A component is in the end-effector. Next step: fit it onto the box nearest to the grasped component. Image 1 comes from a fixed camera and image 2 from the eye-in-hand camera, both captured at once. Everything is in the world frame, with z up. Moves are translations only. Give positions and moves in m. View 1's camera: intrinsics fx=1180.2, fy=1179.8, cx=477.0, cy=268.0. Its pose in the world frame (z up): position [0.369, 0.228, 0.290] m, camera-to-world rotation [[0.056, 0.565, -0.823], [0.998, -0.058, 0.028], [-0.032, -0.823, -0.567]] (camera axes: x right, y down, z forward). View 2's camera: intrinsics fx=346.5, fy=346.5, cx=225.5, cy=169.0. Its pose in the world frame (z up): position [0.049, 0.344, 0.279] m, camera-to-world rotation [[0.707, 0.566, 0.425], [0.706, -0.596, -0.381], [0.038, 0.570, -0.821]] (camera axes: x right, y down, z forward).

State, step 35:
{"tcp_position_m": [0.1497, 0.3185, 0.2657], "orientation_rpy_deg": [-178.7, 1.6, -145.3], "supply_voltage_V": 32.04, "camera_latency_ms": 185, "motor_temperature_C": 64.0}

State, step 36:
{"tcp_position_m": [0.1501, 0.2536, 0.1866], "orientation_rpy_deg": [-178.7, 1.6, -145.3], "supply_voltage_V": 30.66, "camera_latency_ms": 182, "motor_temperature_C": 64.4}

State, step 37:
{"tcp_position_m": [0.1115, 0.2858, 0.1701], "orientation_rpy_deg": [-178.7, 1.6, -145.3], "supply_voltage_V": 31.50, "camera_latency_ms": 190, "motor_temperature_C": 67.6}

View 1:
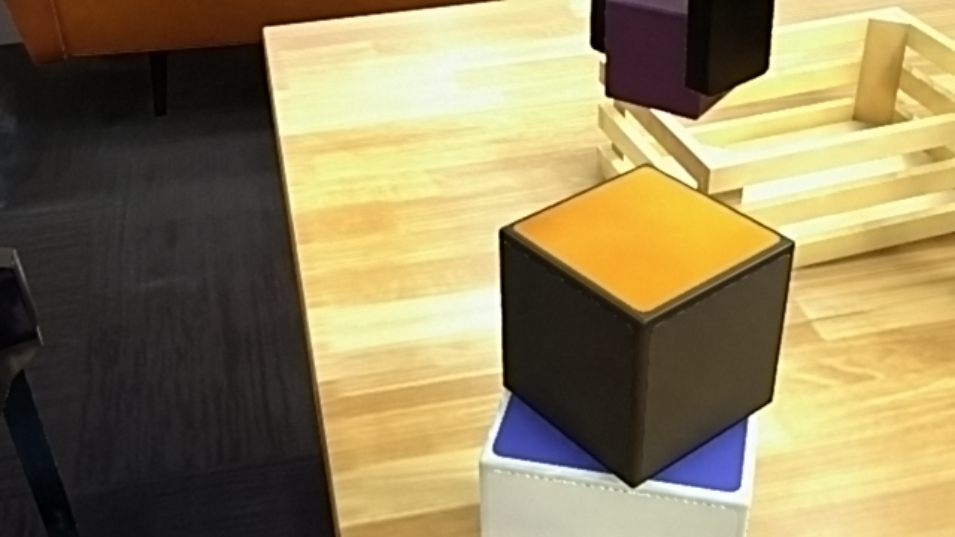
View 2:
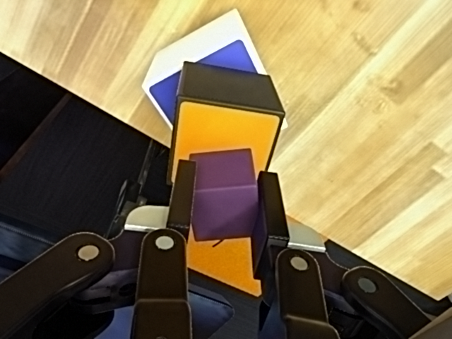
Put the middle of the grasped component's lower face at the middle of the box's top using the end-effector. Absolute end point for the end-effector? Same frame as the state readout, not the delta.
[0.1196, 0.2789, 0.1345]
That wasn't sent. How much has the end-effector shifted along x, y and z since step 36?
[-0.0386, 0.0322, -0.0165]
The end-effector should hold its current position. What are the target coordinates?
[0.1115, 0.2858, 0.1701]
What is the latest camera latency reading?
190 ms
